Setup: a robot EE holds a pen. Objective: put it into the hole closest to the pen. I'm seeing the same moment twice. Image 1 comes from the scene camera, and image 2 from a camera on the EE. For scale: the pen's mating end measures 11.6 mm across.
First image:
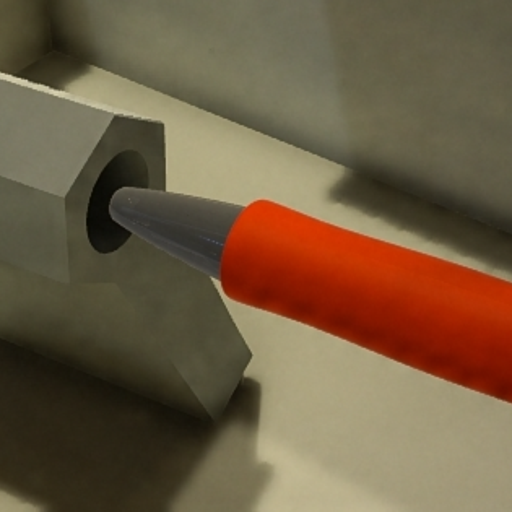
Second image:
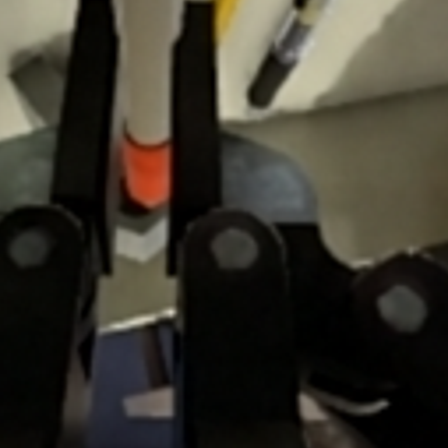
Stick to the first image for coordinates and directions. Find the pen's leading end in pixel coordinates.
(117, 202)
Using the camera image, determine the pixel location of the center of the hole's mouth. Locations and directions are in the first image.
(118, 201)
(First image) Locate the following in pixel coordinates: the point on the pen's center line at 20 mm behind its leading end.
(267, 256)
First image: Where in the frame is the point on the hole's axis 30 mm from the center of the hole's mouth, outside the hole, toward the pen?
(342, 277)
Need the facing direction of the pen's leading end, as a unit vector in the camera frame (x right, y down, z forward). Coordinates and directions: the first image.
[-0.84, -0.28, 0.46]
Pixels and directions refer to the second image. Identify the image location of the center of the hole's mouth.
(135, 195)
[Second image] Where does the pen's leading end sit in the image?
(151, 200)
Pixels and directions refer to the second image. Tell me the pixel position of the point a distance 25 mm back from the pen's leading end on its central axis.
(150, 172)
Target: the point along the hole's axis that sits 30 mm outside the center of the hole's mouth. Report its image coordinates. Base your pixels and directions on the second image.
(133, 162)
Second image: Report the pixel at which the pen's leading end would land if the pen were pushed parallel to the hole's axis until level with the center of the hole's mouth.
(151, 202)
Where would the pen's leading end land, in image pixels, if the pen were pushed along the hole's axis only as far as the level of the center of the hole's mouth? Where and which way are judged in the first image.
(98, 196)
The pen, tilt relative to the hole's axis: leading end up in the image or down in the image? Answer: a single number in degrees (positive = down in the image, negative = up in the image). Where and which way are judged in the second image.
1
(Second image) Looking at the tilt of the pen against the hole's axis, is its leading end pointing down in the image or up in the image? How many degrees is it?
1 degree down
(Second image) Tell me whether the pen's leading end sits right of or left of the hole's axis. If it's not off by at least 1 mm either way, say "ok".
right
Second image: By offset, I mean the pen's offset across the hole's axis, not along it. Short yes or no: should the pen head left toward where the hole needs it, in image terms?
Yes
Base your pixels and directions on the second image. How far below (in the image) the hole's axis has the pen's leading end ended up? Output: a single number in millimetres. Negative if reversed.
2.0
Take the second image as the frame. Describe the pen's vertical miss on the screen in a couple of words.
Too far down
